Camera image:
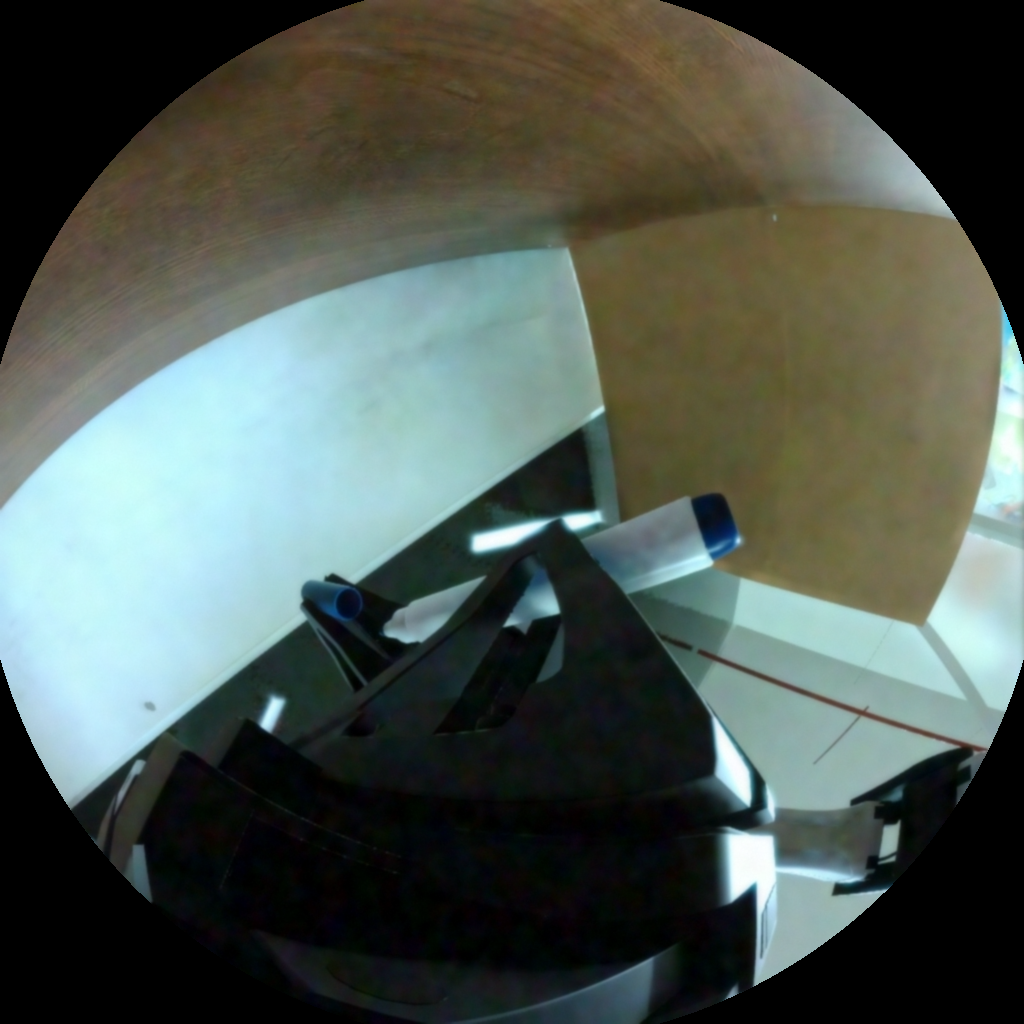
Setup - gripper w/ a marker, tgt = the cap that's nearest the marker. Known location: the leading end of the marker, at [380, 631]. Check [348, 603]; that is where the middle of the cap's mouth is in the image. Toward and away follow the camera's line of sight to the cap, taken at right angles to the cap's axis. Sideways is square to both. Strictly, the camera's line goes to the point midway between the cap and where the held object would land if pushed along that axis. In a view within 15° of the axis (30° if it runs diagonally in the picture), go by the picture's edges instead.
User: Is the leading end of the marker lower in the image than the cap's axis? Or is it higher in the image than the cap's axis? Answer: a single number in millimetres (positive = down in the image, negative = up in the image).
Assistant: 7.5
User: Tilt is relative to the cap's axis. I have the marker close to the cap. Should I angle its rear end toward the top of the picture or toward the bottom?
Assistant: Bottom
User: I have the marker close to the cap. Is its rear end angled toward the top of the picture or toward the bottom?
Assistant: Top
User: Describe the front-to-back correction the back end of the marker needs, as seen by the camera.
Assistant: Leaning away from the camera
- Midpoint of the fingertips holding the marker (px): [562, 554]
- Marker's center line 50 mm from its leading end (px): [467, 609]
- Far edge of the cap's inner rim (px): [360, 607]
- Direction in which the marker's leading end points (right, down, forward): [-0.78, 0.36, 0.51]
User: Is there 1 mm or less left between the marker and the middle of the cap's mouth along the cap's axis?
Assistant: No
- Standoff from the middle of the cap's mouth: 23.7 mm
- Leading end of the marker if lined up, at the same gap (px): [379, 612]
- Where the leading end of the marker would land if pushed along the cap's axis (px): [350, 621]
